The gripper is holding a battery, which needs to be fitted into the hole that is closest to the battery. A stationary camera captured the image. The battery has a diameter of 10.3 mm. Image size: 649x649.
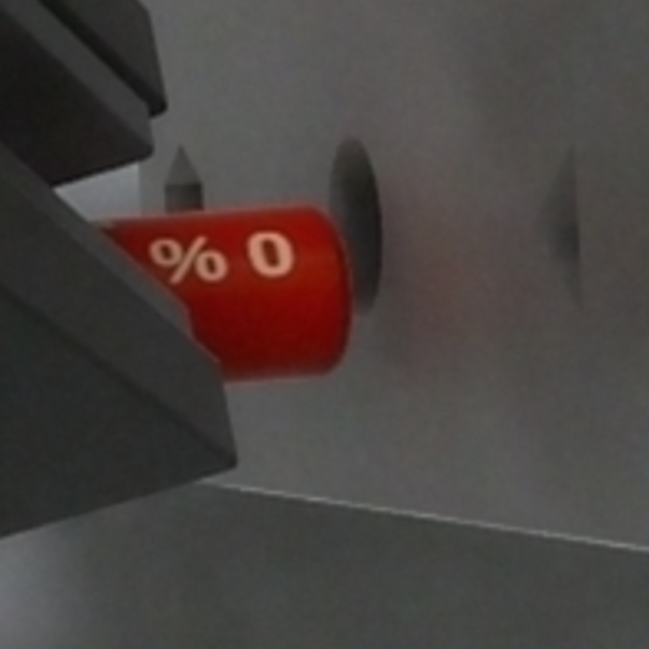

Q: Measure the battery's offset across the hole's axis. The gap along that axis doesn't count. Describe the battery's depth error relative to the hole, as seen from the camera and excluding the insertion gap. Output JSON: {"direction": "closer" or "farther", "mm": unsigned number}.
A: {"direction": "closer", "mm": 2.1}
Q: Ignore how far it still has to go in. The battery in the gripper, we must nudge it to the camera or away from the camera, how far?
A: Away from the camera, 2.1 mm.
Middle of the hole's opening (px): (355, 226)
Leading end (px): (332, 289)
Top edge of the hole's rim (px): (349, 135)
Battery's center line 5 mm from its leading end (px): (251, 296)
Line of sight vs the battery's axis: 72 degrees
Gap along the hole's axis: 2.3 mm
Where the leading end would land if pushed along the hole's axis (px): (369, 287)
